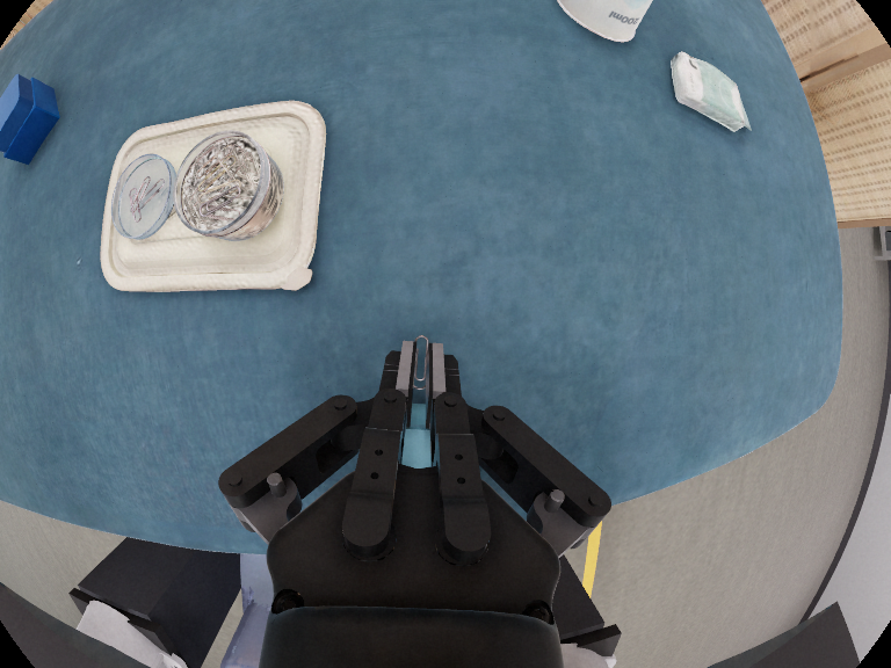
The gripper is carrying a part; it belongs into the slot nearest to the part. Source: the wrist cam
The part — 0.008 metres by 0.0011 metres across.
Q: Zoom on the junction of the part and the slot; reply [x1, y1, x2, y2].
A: [320, 320, 470, 470]
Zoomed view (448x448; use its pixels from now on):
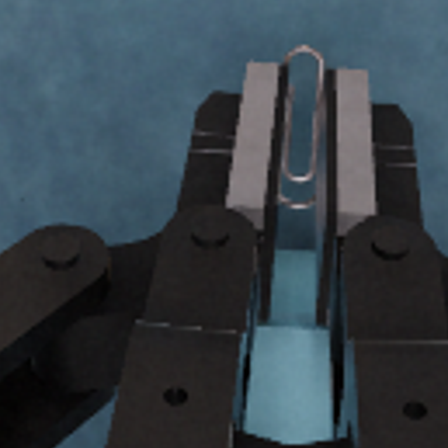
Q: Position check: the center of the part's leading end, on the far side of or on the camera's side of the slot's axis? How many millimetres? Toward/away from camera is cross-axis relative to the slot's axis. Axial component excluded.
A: 4 mm to the far side
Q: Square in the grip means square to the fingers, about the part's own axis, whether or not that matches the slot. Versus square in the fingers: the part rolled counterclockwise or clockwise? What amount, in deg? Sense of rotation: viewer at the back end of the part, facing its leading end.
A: Unclear from this view: somewhere between 4° clockwise and 31° counterclockwise. I'd look again from closer, or from another side.
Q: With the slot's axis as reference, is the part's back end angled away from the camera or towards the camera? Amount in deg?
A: 6° towards
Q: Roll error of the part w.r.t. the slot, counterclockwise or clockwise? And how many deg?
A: Unclear from this view: somewhere between 11° clockwise and 24° counterclockwise. A closer look or another angle would help.
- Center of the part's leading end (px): (296, 208)
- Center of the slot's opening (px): (289, 316)
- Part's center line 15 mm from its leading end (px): (302, 124)
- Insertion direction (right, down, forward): [-0.08, 0.99, 0.09]
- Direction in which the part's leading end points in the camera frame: [-0.08, 0.98, 0.20]
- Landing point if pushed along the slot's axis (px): (290, 308)
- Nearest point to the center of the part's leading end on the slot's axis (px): (296, 215)
